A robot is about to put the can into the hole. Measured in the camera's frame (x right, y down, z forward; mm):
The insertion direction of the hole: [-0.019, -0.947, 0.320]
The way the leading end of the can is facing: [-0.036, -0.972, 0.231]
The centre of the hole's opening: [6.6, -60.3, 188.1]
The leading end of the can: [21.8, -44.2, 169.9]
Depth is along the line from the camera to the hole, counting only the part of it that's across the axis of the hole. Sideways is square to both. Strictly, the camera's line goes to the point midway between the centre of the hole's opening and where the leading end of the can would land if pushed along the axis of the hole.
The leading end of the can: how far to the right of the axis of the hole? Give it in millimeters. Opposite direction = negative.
16.0

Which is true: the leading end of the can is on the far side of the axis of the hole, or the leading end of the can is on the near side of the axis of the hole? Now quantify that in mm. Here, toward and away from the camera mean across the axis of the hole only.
10.5 mm to the near side

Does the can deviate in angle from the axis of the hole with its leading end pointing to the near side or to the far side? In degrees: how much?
5 degrees to the near side

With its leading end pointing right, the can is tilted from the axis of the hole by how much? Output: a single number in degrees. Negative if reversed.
0
